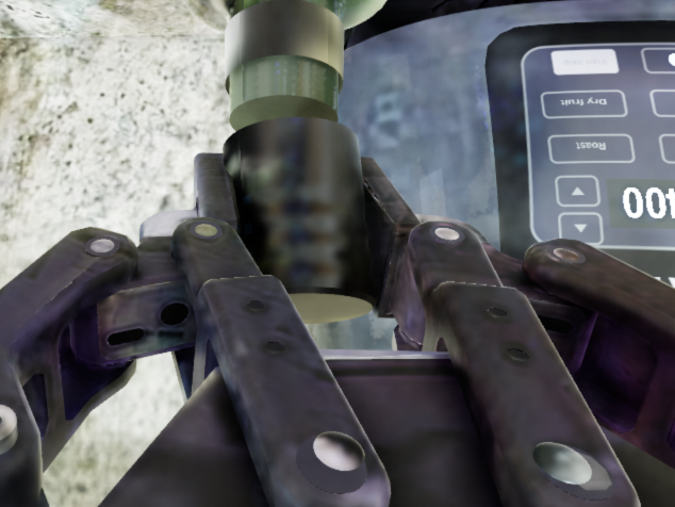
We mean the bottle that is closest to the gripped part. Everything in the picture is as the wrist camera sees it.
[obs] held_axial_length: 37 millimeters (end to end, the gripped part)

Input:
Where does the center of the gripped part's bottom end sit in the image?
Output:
(289, 148)
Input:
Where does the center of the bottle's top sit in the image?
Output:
(282, 121)
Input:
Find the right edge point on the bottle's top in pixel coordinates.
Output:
(338, 121)
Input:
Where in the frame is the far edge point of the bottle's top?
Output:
(282, 144)
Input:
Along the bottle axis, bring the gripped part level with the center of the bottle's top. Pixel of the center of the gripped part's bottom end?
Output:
(289, 96)
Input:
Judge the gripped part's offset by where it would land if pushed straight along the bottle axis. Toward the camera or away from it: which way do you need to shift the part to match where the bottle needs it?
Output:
Away
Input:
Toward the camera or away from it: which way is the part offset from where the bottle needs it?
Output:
Toward
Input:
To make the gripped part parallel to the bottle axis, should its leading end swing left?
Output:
no
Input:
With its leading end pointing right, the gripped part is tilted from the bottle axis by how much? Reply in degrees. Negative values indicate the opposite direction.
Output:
-4
